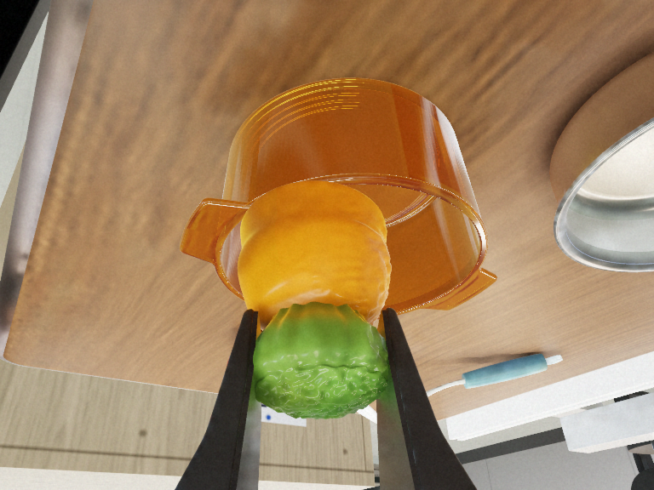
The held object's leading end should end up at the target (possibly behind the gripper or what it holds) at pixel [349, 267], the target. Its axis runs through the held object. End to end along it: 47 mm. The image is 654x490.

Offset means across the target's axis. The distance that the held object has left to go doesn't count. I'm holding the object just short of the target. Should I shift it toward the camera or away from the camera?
I should shift it away from the camera.

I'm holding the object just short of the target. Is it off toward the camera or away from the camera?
It's off toward the camera.

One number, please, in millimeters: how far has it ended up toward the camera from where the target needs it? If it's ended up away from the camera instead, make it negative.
+26.8 mm

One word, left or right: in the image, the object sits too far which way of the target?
left

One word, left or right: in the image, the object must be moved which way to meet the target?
right

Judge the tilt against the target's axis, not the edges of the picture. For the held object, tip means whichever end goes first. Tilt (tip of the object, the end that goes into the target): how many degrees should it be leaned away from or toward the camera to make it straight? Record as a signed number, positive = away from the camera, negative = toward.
-8°

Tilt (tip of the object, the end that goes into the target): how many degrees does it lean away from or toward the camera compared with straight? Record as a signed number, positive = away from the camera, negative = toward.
8°

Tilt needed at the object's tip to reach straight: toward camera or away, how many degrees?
Toward, 8°
